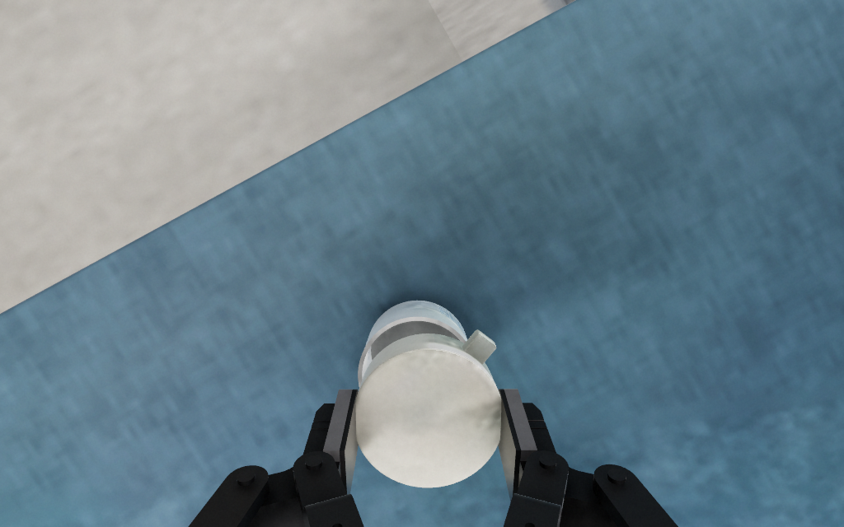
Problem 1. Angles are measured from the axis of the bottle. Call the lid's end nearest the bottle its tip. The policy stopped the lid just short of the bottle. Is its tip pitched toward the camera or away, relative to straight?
Its tip is pitched toward the camera.
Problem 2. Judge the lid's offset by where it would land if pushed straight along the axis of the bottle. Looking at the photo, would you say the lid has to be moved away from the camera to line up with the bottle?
No
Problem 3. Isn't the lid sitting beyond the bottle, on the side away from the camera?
Yes
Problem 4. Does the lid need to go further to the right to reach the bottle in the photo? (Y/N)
N
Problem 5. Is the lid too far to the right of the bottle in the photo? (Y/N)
Y
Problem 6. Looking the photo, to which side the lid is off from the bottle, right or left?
Right
